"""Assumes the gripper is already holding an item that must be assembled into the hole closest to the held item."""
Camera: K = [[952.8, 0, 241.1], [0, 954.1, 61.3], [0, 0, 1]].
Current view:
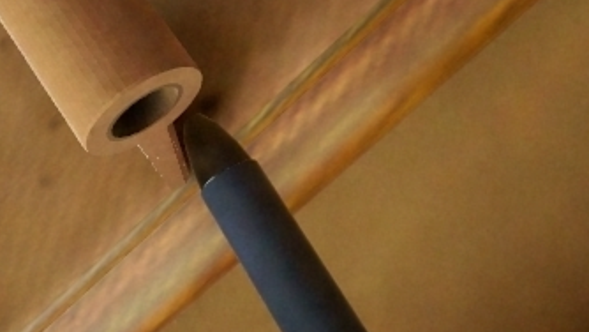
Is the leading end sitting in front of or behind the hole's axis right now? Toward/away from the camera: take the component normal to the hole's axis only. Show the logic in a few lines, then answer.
Leading end at x=192, y=118, hole at x=145, y=112
Gap along the axis ≈ 2.4 mm
Pushed straight in, it lands at x=183, y=107
Its miss has a component of 18.1 px away from the viewer
Scale that way ≈ 2.34 px/mm
Offset = 18.1 / 2.34 = 7.7 mm
Answer: behind
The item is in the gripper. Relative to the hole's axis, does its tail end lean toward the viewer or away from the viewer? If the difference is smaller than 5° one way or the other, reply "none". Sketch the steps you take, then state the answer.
If it were straight, the item would be seen about 70° from end-on
It's seen about 61° from end-on
Its tail end leans 70 - 61 = 9° toward the viewer, so its leading end points away from the viewer
Answer: toward
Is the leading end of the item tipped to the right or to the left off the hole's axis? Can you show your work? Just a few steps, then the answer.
Leading end at x=192, y=118
30 mm back along its center line: x=288, y=274
If it were straight, that would be at x=303, y=273
The difference has a component of 13.3 px to the left
At about 6.9 px/mm, that's 13.3 / 6.9 = 1.9 mm
Its tail end leans asin(1.9 / 30) = 4° that way, so its leading end points to the right
Answer: right
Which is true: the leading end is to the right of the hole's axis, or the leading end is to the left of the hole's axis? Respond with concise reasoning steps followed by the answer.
Leading end at x=192, y=118, hole at x=145, y=112
Gap along the axis ≈ 2.4 mm
Pushed straight in, it lands at x=183, y=107
Its miss has a component of 34.4 px to the right
Scale that way ≈ 6.44 px/mm
Offset = 34.4 / 6.44 = 5.3 mm
Answer: right
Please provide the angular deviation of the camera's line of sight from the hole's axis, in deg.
68°
